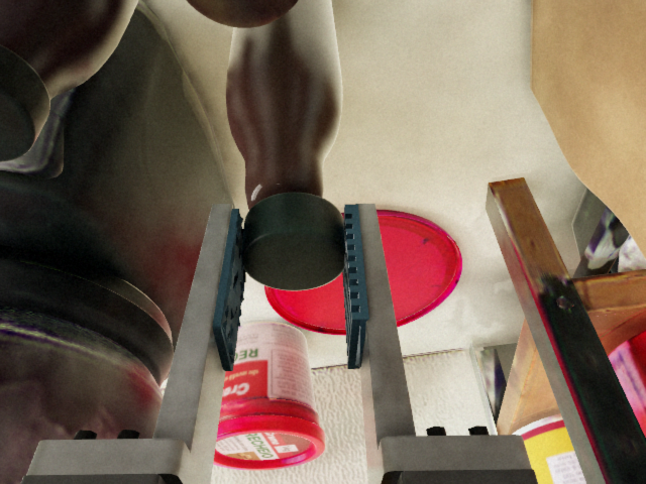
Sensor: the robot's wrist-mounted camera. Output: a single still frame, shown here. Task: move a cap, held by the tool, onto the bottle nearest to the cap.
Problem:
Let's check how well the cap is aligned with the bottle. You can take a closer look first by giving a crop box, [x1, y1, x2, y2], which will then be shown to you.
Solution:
[210, 150, 360, 300]
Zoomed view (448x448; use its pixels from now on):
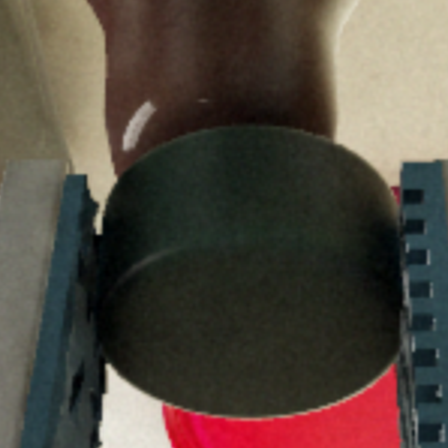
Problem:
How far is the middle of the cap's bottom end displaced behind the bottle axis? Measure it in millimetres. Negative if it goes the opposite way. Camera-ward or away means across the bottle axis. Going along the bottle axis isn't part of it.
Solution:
-3.5
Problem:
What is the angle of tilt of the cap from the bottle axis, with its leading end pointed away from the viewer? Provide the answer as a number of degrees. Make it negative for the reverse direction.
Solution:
-2
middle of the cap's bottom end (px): [252, 224]
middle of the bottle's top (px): [222, 175]
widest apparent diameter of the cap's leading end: 298 px
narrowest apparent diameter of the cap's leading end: 190 px
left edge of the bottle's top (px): [126, 175]
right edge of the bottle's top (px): [317, 175]
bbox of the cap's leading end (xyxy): [102, 121, 399, 312]
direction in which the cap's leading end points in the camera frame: [-0.04, -0.79, 0.61]
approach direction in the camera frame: [-0.05, -0.77, 0.64]
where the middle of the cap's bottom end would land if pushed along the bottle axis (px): [251, 153]
